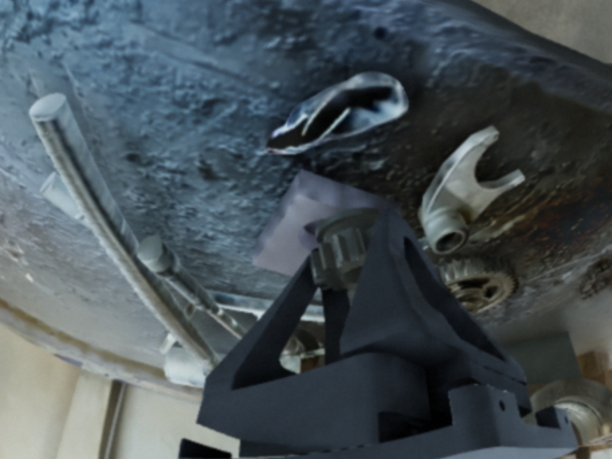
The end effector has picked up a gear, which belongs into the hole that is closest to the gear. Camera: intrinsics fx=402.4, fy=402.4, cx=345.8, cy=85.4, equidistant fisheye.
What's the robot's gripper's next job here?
Tilt the gear's tail end 12° left and 9° towards the camera, pivoting on its leading end. Shift the gear 9 mm left and 22 mm away from the camera. Then guide it straight in.
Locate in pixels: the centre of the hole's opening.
(331, 238)
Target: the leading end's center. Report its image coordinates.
(351, 226)
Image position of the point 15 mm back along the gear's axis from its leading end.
(359, 258)
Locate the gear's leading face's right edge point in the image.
(385, 220)
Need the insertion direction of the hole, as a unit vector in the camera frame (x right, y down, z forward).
[0.00, -0.54, 0.84]
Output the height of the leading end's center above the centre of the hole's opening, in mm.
10 mm
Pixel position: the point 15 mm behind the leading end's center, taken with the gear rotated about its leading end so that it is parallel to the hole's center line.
(351, 256)
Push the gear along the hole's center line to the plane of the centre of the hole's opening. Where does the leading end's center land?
(350, 209)
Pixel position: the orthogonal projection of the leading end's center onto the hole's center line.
(330, 255)
